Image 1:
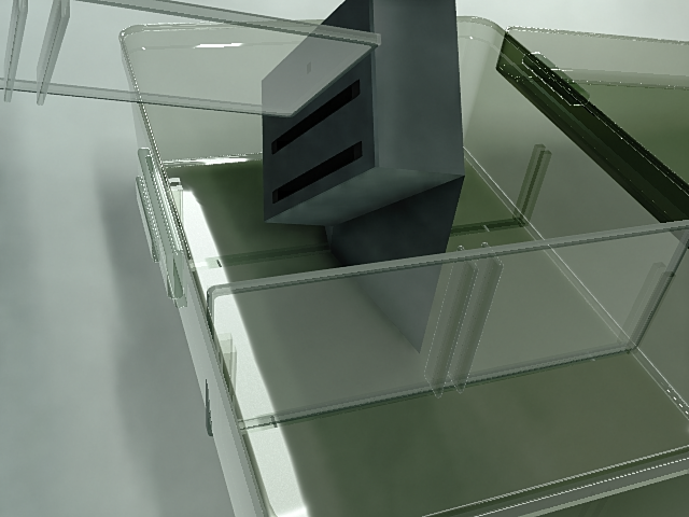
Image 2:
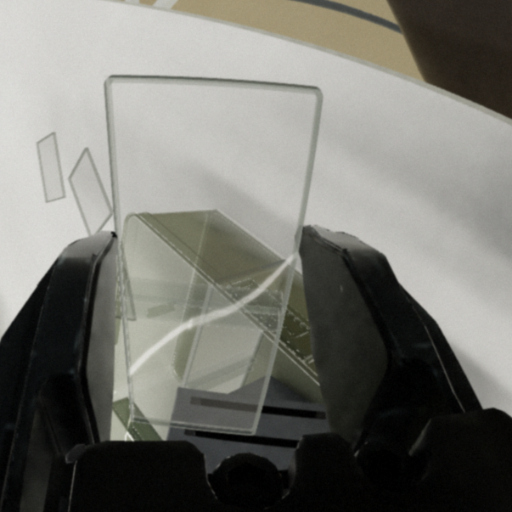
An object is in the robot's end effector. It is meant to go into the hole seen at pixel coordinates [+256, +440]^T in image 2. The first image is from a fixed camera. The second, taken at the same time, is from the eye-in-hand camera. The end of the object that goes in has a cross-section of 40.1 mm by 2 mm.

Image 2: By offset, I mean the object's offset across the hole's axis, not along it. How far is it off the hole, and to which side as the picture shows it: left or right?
21.2 mm to the left
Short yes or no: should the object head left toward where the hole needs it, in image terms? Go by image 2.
No
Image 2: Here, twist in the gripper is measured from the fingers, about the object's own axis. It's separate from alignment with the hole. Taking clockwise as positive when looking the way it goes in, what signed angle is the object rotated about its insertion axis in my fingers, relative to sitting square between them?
8.8°
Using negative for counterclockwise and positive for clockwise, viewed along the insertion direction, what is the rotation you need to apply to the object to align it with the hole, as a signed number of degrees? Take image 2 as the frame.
+1.6°
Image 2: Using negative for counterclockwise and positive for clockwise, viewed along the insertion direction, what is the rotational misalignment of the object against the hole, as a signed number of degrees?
-1.6°
